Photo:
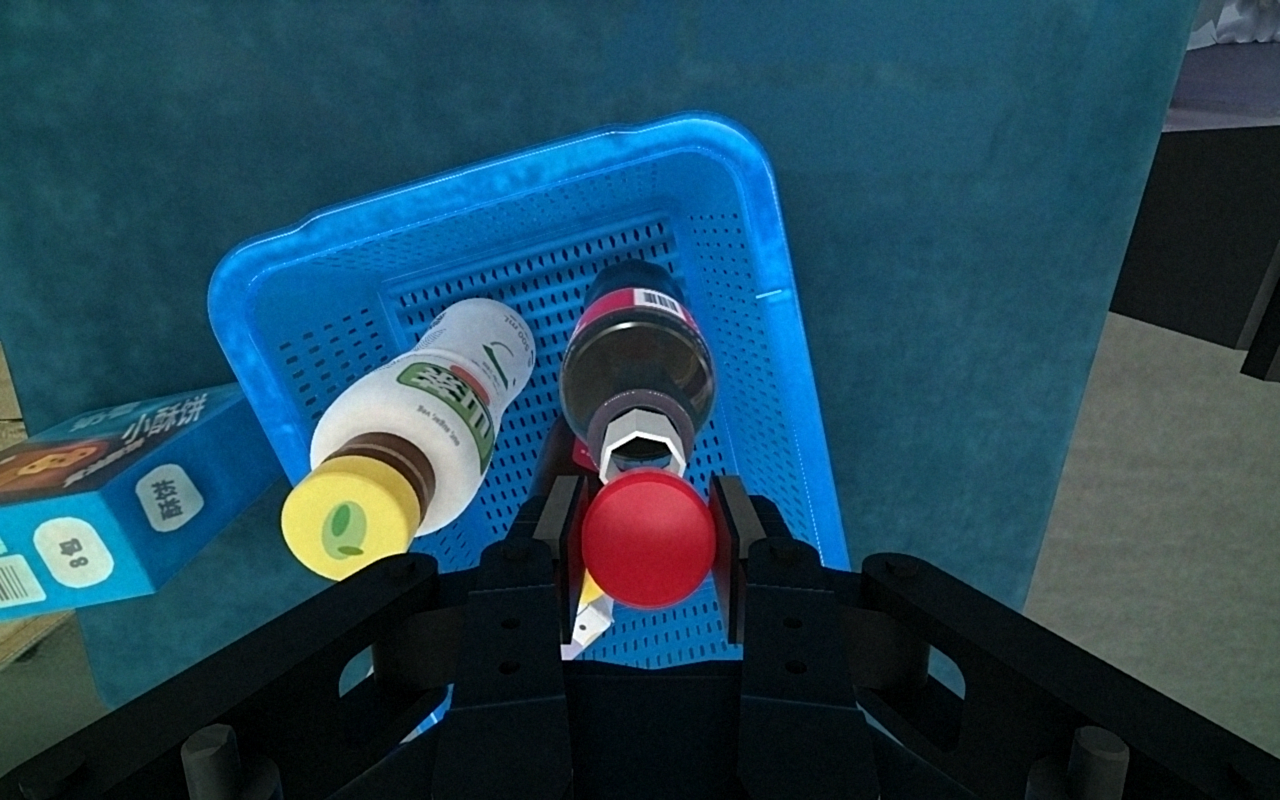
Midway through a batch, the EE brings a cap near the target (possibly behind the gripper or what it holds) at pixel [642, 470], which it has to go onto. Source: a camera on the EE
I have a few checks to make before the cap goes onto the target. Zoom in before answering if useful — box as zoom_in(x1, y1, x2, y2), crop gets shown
zoom_in(530, 360, 810, 640)
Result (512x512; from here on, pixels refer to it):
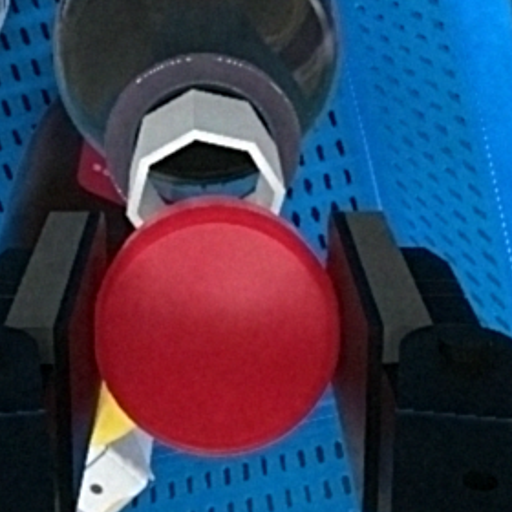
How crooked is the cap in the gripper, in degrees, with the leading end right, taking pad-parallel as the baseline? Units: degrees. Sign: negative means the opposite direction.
0
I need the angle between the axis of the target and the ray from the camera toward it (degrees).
26
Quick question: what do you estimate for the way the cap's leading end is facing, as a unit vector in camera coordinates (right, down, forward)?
[0.00, 0.04, 1.00]
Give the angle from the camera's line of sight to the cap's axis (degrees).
9
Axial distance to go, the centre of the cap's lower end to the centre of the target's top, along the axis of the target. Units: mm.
26.7 mm
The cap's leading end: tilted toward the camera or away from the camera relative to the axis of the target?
Away
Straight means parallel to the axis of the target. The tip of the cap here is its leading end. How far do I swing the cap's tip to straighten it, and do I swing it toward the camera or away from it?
22°, toward the camera
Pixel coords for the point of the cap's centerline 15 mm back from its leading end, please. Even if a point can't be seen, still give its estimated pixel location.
[216, 325]
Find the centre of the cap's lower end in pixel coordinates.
[215, 306]
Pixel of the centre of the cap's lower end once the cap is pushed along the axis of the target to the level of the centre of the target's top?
[210, 218]
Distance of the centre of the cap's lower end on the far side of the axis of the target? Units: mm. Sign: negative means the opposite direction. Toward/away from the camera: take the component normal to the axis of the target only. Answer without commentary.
2.8
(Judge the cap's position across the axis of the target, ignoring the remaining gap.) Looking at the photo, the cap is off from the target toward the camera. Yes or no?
No
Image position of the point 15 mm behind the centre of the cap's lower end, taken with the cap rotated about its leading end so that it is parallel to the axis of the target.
[219, 369]
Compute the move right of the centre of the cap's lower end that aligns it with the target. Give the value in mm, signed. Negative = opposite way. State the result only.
-0.5
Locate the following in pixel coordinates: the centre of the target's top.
[206, 202]
